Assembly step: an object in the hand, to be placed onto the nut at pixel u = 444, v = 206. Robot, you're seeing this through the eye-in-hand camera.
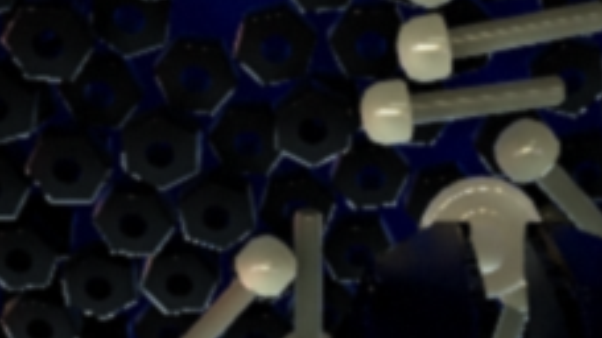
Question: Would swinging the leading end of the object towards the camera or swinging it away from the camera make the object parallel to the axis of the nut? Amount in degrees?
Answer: 13° towards

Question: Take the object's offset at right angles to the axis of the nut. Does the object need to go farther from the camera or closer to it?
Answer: Farther from the camera, by 4.6 mm.

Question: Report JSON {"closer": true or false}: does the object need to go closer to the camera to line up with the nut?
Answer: {"closer": false}
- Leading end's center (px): (480, 235)
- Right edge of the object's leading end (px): (541, 222)
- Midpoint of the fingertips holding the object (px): (483, 257)
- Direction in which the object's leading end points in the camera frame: [0.02, -0.34, 0.94]
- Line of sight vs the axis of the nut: 30°
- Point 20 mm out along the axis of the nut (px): (466, 310)
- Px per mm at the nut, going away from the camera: 8.1
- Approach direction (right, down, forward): [-0.04, -0.53, 0.85]
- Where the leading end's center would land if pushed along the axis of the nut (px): (462, 163)
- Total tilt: 13°
